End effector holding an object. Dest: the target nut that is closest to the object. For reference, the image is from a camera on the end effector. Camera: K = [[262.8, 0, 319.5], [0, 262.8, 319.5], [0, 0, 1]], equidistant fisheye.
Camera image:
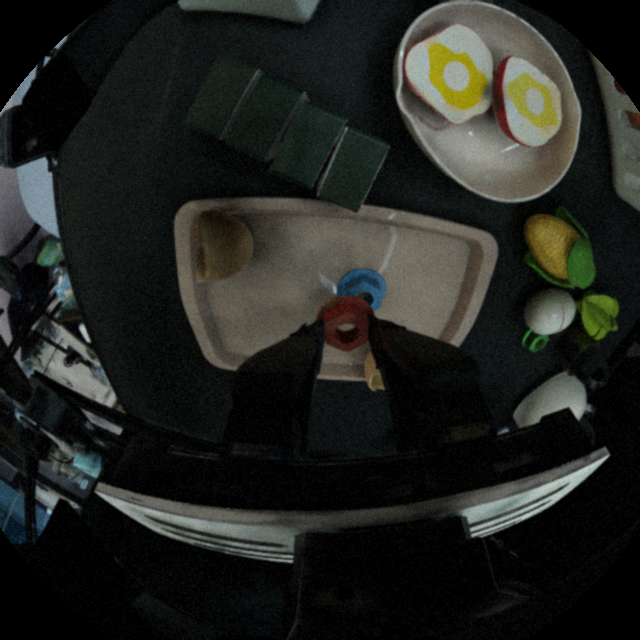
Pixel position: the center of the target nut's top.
[363, 300]

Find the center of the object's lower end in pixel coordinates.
[345, 320]

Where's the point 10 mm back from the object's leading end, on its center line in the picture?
[346, 330]

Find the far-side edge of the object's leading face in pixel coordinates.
[349, 343]

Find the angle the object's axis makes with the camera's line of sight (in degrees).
33.7

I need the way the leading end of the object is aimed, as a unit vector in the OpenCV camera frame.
[0.02, -0.55, 0.83]

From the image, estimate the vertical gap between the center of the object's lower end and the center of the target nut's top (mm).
22

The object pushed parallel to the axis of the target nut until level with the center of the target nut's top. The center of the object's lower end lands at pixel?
[343, 299]

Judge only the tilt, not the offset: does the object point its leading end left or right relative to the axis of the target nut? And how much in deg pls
0.8 degrees left

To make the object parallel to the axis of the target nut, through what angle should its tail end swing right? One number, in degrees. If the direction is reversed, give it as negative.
-0.8

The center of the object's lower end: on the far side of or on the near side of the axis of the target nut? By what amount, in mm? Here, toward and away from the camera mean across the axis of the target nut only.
3 mm to the near side

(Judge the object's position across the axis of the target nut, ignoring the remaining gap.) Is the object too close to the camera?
Yes.

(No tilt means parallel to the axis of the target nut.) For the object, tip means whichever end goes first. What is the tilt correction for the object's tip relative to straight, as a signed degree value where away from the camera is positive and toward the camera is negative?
-5.5°
